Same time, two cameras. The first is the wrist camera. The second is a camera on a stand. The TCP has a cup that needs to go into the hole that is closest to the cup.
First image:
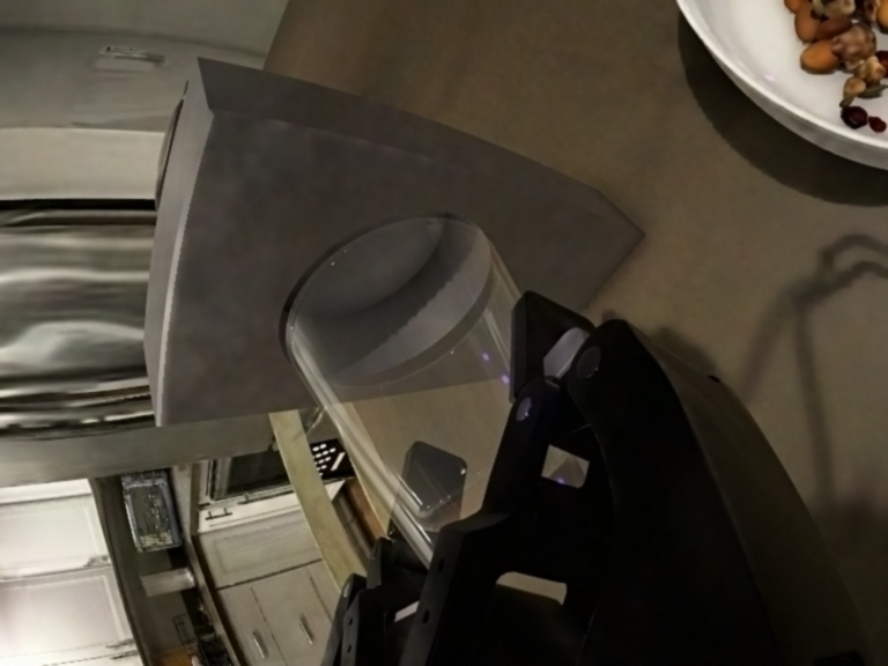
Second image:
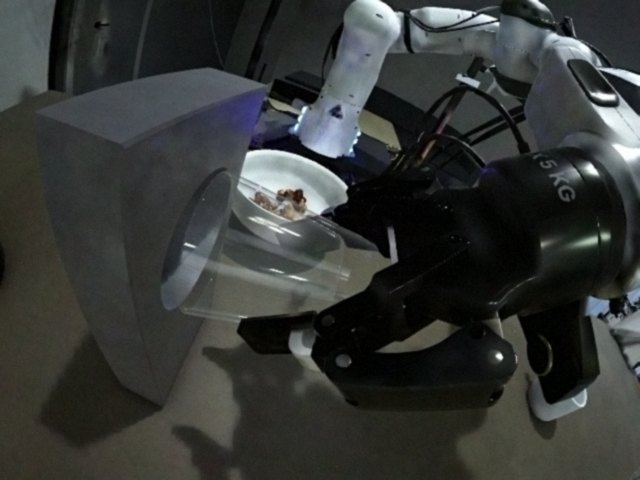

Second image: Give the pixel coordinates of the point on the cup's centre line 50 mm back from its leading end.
(300, 271)
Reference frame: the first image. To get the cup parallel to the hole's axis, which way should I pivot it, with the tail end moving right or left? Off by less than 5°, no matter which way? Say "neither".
neither
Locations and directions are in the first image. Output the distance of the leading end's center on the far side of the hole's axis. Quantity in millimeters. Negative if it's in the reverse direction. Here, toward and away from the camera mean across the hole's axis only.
-0.5
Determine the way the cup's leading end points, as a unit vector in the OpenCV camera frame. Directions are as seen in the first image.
[-0.45, -0.70, 0.55]
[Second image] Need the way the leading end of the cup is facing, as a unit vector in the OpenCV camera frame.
[-0.95, -0.29, -0.12]
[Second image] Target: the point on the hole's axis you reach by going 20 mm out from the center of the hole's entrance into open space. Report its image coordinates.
(233, 254)
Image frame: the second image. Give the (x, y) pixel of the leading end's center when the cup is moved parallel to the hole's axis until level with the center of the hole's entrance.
(199, 238)
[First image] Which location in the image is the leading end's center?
(398, 315)
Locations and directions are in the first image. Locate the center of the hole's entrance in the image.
(391, 306)
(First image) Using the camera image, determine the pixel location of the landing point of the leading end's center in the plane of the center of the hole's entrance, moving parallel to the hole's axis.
(392, 305)
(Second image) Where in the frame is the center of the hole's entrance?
(198, 239)
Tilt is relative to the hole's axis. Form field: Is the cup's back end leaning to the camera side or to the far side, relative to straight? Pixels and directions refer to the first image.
The back end leans 5° to the camera side.
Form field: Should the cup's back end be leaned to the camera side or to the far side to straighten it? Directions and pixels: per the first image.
The back end should be leaned 5° to the far side.
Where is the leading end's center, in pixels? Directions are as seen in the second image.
(207, 242)
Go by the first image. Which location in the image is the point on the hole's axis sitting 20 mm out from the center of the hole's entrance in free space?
(419, 352)
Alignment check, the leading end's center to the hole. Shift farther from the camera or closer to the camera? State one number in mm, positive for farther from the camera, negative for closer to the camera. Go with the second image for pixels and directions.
-0.6
